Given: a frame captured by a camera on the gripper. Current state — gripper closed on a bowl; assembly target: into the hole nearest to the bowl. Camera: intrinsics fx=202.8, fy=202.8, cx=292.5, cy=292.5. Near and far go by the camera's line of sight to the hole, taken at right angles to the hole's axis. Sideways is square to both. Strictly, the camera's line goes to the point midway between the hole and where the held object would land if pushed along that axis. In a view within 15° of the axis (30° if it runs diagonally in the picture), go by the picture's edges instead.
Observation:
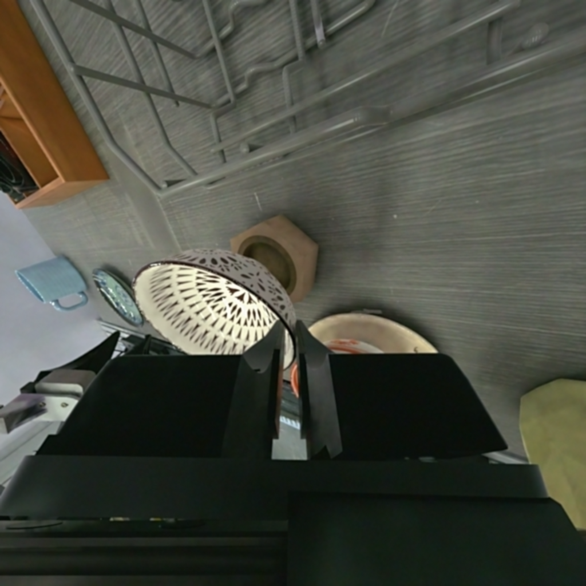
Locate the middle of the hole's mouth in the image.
(265, 270)

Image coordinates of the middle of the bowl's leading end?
(249, 279)

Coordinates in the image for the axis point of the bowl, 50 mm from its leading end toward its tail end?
(221, 321)

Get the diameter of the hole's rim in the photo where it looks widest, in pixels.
59 px

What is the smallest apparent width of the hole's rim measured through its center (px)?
42 px

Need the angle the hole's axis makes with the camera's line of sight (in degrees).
43 degrees

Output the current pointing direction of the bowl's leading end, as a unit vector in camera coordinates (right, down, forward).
[0.25, -0.66, 0.71]

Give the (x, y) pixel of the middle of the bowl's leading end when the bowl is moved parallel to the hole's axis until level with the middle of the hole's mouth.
(261, 270)

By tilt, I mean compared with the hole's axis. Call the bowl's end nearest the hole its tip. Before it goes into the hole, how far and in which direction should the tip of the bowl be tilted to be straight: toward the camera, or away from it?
3° toward the camera

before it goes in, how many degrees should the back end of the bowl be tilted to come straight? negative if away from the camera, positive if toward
-3°

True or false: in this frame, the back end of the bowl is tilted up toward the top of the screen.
False

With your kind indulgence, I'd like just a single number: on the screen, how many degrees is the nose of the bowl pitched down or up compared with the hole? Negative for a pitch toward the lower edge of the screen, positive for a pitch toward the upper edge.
+15°

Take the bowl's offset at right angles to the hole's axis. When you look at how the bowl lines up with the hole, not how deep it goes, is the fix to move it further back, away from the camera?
No

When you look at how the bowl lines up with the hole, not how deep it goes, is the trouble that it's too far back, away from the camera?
Yes

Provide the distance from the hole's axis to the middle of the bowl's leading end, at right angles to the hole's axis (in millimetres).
4 mm
